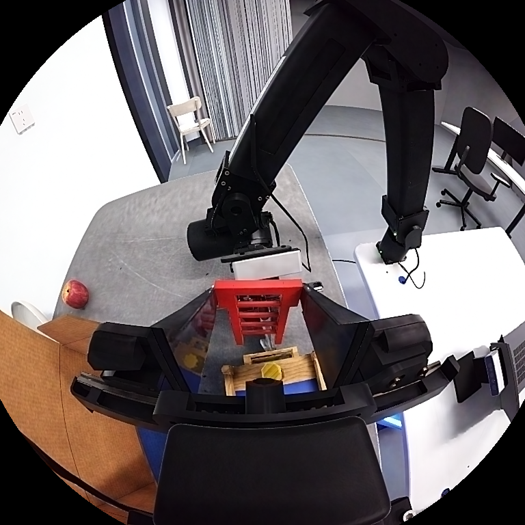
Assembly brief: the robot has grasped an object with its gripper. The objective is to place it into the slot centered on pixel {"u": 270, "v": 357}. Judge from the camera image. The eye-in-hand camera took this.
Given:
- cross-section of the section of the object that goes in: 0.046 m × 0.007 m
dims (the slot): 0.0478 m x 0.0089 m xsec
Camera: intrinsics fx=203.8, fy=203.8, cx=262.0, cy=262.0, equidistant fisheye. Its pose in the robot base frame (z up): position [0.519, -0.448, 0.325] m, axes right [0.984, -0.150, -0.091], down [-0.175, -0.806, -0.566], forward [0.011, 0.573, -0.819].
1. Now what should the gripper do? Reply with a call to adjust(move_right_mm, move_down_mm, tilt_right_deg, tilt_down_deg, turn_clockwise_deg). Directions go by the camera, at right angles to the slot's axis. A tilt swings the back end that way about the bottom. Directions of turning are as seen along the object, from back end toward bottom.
adjust(11.4, 12.0, -6, 10, -6)

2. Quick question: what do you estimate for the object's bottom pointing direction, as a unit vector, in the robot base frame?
[-0.13, -0.16, -0.98]

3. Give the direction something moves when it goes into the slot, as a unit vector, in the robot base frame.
[0.00, 0.00, -1.00]

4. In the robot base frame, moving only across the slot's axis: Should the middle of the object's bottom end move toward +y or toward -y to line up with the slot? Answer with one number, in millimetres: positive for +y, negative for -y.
-13.6
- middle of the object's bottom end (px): (258, 343)
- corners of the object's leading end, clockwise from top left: (238, 341), (279, 340), (279, 344), (238, 345)
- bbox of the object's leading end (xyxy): [238, 340, 279, 345]
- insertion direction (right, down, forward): [0.09, 0.57, 0.82]
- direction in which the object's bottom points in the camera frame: [-0.01, 0.71, 0.71]

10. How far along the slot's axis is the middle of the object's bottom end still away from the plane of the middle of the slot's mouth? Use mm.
Can't tell exactly from nearly end-on: about 12 to 37 mm. A side view would help.
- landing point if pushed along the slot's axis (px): (260, 347)
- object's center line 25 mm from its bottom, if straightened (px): (256, 338)
